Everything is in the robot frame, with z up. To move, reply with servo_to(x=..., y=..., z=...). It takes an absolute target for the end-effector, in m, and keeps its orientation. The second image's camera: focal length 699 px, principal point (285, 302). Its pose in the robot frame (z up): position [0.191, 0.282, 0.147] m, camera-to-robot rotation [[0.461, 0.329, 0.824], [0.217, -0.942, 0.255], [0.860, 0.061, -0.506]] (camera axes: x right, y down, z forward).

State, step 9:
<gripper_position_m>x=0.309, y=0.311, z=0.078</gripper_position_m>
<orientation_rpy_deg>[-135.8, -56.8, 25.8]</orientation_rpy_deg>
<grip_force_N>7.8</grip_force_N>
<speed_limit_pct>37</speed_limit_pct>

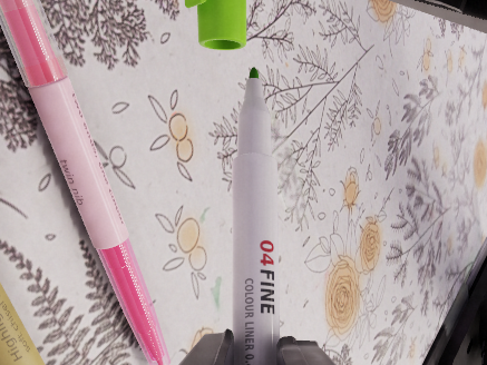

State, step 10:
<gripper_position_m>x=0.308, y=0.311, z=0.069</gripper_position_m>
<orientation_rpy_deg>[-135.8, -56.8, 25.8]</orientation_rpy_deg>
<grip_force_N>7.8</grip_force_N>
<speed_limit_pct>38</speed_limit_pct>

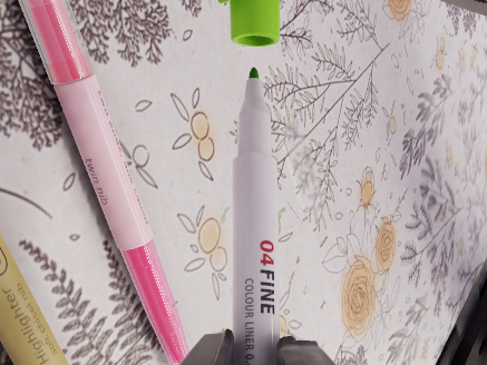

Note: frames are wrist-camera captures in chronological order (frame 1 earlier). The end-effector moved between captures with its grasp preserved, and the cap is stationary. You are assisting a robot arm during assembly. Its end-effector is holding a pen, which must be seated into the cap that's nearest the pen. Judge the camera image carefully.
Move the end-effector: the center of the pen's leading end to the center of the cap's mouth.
servo_to(x=0.303, y=0.314, z=0.071)
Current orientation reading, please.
[-135.8, -56.8, 25.8]
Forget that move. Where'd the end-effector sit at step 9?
x=0.309, y=0.311, z=0.078
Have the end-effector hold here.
servo_to(x=0.308, y=0.311, z=0.069)
